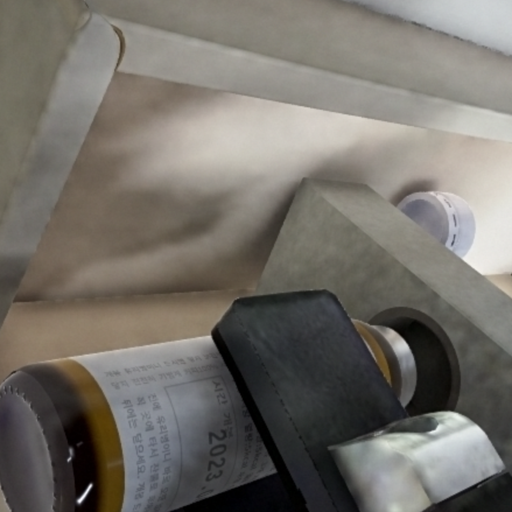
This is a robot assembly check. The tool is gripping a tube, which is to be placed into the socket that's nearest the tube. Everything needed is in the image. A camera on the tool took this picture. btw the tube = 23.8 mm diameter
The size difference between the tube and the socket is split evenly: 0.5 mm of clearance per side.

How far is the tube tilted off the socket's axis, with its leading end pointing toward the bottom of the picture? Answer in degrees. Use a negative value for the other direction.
-1.9
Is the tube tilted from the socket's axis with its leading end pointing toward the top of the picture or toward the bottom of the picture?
up
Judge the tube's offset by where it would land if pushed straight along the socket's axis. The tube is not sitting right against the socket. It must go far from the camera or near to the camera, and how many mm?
Far from the camera, by 5 mm.
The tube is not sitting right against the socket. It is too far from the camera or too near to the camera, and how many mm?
Too near to the camera, by 5 mm.
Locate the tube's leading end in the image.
(379, 370)
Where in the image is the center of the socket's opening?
(402, 373)
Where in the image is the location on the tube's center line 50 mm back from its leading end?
(165, 425)
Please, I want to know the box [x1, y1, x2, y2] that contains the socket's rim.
[359, 316, 451, 430]
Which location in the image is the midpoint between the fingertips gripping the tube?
(228, 362)
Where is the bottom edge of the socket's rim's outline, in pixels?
(415, 429)
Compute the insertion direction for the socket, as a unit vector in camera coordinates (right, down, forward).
[0.70, -0.10, 0.70]
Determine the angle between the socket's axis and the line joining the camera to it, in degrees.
38.1°
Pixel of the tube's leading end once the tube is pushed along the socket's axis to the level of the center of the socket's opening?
(417, 362)
